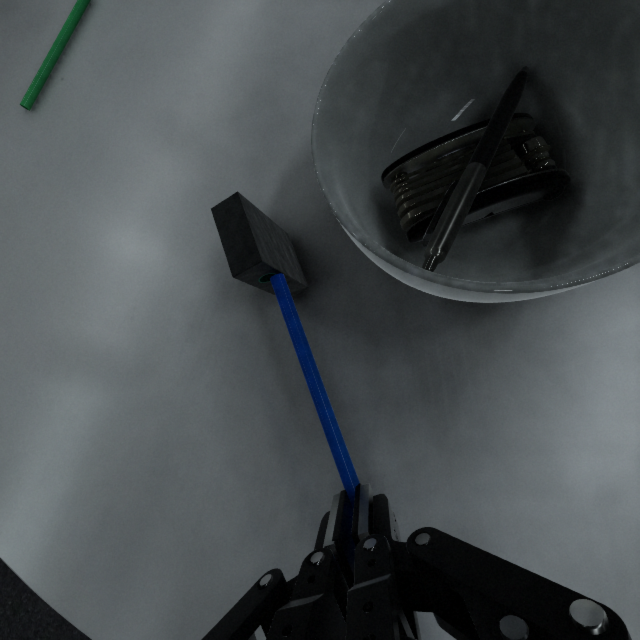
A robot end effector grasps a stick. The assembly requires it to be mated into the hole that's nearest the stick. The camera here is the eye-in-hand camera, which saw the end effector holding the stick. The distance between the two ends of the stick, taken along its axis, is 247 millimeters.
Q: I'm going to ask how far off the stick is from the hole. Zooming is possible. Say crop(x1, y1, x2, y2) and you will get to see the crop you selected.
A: crop(220, 230, 320, 330)
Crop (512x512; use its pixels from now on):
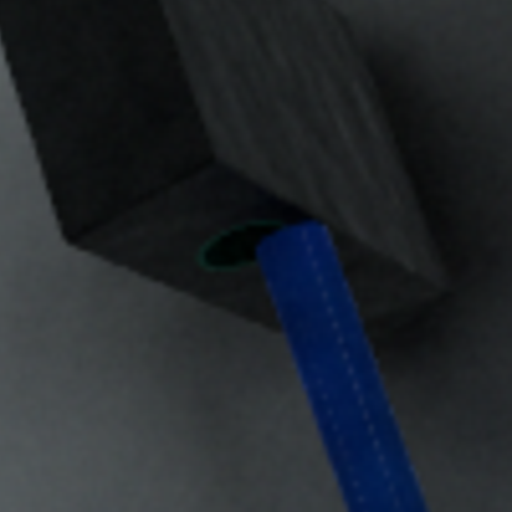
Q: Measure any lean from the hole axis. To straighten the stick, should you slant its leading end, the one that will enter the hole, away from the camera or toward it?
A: away
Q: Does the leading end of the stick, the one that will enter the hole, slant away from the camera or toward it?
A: toward
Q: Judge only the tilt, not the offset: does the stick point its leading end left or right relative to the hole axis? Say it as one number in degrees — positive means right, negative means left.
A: 0
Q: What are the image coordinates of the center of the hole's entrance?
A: (244, 245)
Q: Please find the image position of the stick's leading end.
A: (291, 240)
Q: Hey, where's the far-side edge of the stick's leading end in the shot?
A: (295, 252)
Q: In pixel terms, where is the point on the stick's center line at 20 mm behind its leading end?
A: (353, 410)
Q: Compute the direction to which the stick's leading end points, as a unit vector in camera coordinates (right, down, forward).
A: [-0.35, -0.92, 0.19]
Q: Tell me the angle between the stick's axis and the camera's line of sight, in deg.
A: 70
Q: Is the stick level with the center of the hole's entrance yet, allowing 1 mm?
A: yes
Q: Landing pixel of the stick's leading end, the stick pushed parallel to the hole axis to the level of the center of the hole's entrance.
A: (288, 233)
